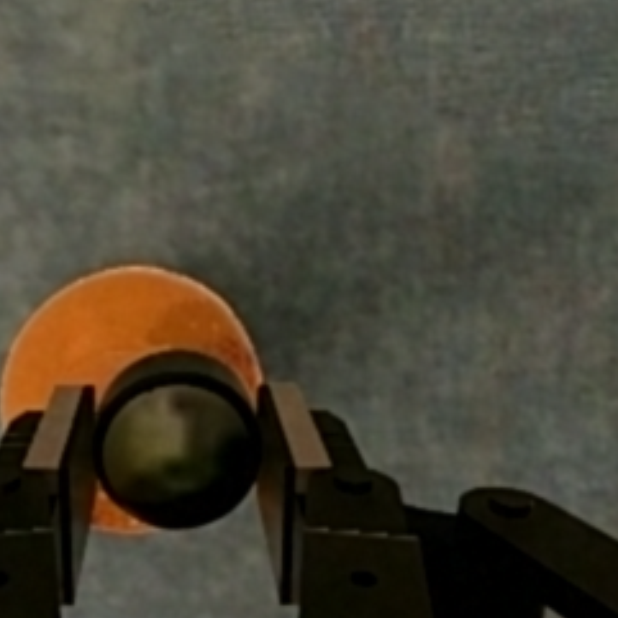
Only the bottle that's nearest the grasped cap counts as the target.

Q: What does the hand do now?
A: Swing the grasped cap's back end 16° up in the image, pivoting on its leading end. Shift the grasped cap 11.3 mm left. Then push it straight on.
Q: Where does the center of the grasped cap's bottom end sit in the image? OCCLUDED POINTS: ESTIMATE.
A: (176, 423)
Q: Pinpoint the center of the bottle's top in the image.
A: (118, 419)
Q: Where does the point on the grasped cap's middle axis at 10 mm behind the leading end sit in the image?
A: (175, 444)
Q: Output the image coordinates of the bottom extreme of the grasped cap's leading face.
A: (177, 497)
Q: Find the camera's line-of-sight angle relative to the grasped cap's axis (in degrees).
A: 22
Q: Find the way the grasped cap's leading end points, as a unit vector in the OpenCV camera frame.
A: [0.03, -0.24, 0.97]
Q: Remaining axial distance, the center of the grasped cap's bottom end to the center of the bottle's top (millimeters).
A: Can't tell exactly when looking along the axis: roughly 0 to 18 mm. A look from the side would help.
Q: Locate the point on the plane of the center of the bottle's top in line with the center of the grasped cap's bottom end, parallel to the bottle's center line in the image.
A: (176, 420)
